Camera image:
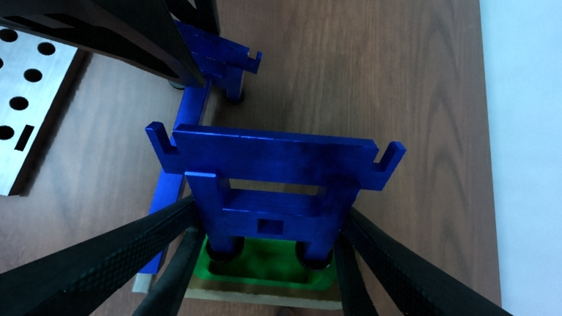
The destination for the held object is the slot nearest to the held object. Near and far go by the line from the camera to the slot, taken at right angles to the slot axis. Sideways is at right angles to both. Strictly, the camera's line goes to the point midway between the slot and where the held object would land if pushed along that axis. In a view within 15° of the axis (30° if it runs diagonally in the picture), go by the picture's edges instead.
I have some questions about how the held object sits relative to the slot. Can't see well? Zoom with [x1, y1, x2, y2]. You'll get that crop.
[160, 36, 440, 316]
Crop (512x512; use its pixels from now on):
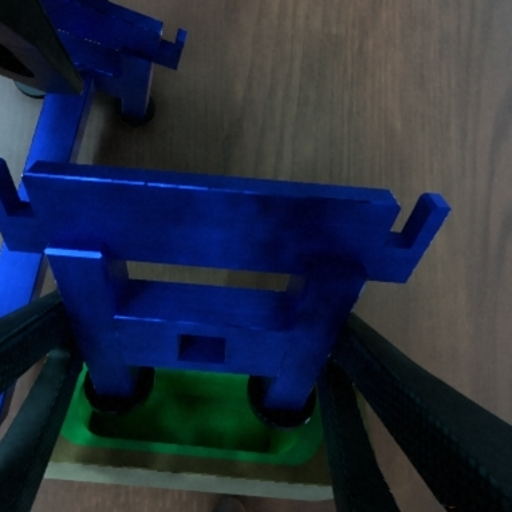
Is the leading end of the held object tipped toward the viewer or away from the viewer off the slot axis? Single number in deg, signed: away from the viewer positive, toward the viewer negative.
-5
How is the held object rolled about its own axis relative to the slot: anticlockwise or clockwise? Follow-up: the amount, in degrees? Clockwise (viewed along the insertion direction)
1° clockwise
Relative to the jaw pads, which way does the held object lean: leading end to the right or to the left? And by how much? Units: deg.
0°
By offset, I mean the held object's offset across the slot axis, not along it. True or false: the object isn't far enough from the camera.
False
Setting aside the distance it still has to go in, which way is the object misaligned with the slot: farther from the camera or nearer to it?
Farther
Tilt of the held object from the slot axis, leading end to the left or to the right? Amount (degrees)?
10° right
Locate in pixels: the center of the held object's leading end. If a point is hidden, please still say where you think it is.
[200, 388]
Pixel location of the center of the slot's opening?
[194, 402]
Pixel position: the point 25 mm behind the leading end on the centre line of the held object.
[202, 347]
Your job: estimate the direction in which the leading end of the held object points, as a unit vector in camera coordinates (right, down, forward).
[-0.07, 0.77, 0.63]
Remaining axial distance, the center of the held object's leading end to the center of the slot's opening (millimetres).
9.5 mm
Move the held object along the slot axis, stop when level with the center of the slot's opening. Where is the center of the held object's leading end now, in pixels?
[196, 396]
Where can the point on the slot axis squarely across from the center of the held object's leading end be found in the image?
[198, 395]
